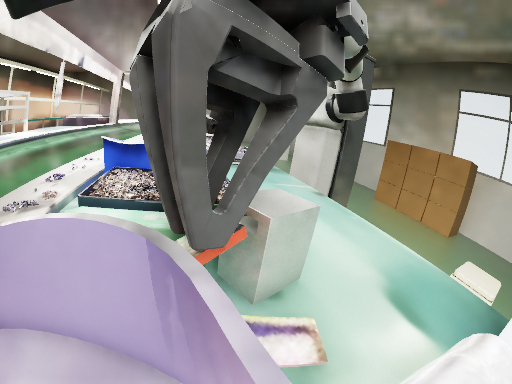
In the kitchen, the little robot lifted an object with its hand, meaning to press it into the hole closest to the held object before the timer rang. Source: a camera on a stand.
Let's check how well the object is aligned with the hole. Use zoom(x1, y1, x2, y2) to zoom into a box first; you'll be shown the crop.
zoom(170, 180, 300, 310)
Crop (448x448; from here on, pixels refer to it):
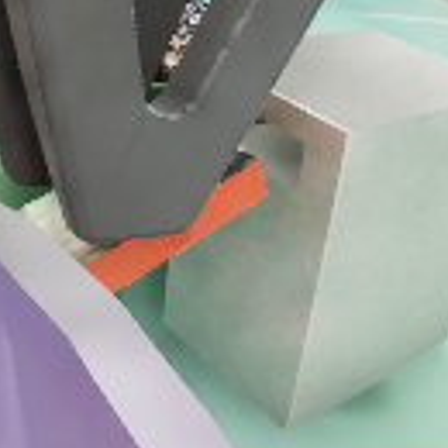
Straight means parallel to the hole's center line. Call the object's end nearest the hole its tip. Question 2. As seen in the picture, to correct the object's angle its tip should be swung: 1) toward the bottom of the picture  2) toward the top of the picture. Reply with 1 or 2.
1
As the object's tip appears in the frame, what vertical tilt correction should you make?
Tip tilted down
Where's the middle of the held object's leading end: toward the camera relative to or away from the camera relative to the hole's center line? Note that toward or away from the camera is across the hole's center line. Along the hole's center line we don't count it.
away
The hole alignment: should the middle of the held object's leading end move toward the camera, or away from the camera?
toward
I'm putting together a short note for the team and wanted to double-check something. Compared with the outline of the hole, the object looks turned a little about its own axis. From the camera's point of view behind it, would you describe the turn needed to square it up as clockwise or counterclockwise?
Clockwise
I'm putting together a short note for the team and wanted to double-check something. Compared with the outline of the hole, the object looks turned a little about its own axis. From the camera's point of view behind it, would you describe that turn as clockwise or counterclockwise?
Counterclockwise
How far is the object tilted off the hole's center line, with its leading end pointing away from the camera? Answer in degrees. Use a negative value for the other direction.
-9.2
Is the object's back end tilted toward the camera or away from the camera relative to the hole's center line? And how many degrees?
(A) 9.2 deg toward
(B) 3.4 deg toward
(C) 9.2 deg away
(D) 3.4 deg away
C
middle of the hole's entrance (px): (250, 137)
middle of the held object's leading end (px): (220, 156)
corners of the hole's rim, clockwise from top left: (209, 87), (305, 142), (296, 192), (203, 133)
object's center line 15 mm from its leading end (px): (128, 211)
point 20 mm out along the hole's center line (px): (122, 164)
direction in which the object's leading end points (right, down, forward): [0.72, -0.38, 0.58]
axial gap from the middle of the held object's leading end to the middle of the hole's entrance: 3.4 mm
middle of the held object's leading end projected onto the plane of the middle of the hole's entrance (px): (240, 152)
